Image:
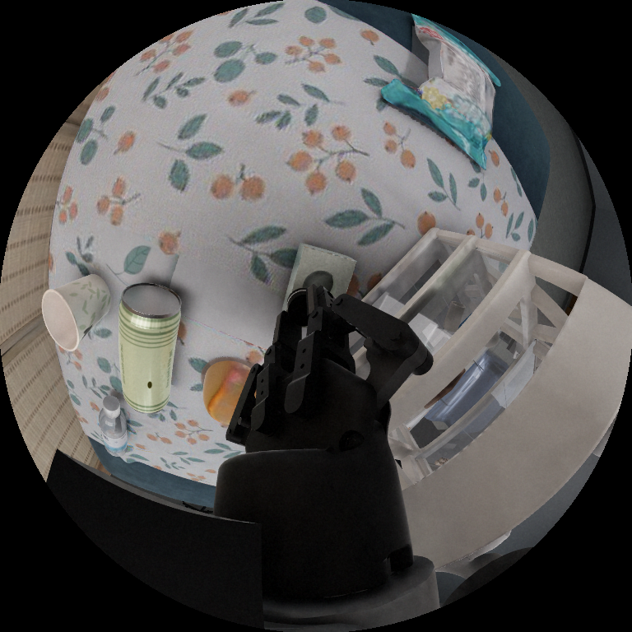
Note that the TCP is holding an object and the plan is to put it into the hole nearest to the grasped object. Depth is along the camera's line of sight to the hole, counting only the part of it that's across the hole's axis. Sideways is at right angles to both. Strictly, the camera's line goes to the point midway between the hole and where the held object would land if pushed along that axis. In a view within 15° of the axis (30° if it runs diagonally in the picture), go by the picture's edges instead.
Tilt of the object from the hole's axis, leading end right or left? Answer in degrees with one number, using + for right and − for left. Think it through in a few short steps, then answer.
Leading end at (302, 301)
20 mm back along its center line: (305, 310)
If it were straight, that would be at (305, 311)
The difference has a component of 0.1 px right
At about 1.26 px/mm, that's 0.1 / 1.26 = 0.1 mm
Its tail end leans asin(0.1 / 20) = 0° that way
Final answer: 0
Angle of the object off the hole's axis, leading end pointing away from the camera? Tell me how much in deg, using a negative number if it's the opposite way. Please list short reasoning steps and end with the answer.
If it were straight, the object would be seen about 23° from end-on
It's seen about 23° from end-on
Its tail end leans 23 - 23 = 0°
Final answer: 0
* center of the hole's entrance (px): (319, 287)
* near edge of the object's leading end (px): (295, 289)
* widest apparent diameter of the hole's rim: 35 px
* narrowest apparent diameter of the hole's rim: 32 px
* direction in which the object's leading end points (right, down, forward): [-0.19, -0.42, 0.89]
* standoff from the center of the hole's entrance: 10.4 mm
